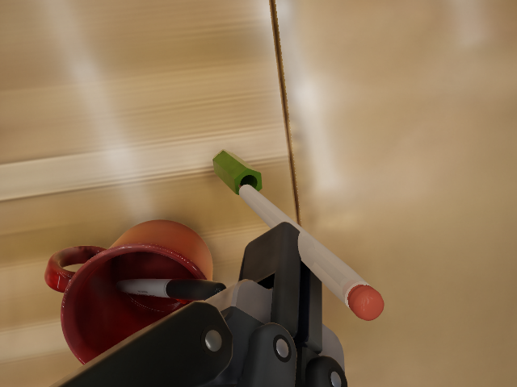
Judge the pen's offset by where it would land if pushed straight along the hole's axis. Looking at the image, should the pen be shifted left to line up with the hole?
No
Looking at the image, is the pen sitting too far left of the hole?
Yes
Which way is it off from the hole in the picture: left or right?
Left
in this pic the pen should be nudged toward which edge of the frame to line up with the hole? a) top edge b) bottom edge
b
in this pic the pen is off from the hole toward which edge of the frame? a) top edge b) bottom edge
a
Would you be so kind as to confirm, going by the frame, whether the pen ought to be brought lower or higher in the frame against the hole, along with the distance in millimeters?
Lower, 1.0 mm
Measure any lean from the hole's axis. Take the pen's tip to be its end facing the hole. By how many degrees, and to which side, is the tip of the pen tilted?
5° to the right
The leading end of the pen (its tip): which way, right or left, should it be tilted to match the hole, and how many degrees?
Left, 5°
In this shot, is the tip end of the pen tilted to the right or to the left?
It's tilted to the right.
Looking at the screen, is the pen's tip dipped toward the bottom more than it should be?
Yes
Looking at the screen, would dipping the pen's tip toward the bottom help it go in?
No
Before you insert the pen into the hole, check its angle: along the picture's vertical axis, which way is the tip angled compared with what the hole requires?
Down
